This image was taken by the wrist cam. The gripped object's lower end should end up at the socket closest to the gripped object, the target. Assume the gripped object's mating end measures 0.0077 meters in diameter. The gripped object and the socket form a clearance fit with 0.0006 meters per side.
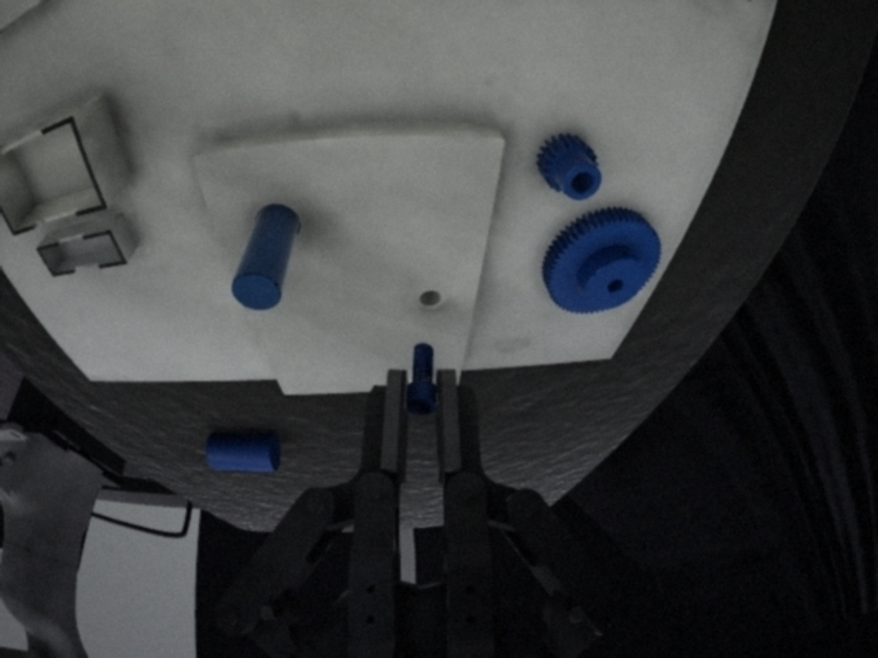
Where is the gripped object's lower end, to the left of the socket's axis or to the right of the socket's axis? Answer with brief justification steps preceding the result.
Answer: Leading end at (423, 348), socket at (430, 298)
Gap along the axis ≈ 24.8 mm
Pushed straight in, it lands at (418, 303)
Its miss has a component of 12.6 px to the left
Scale that way ≈ 2.3 px/mm
Offset = 12.6 / 2.3 = 5.5 mm
Final answer: Left
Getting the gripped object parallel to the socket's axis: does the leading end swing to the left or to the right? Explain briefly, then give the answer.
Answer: Leading end at (423, 348)
20 mm back along its center line: (422, 391)
If it were straight, that would be at (428, 392)
The difference has a component of 6.8 px to the left
At about 2.74 px/mm, that's 6.8 / 2.74 = 2.5 mm
Its tail end leans asin(2.5 / 20) = 7° that way, so its leading end points to the right
Final answer: Left
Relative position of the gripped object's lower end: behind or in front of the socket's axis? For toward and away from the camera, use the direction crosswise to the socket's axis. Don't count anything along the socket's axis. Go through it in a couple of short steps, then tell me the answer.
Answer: Leading end at (423, 348), socket at (430, 298)
Gap along the axis ≈ 24.8 mm
Pushed straight in, it lands at (418, 303)
Its miss has a component of 3.1 px away from the viewer
Scale that way ≈ 1.59 px/mm
Offset = 3.1 / 1.59 = 1.9 mm
Final answer: Behind
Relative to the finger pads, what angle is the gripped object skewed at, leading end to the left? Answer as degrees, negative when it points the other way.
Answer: -1
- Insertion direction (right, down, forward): [-0.12, -0.76, 0.63]
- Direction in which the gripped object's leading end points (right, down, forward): [0.01, -0.75, 0.66]
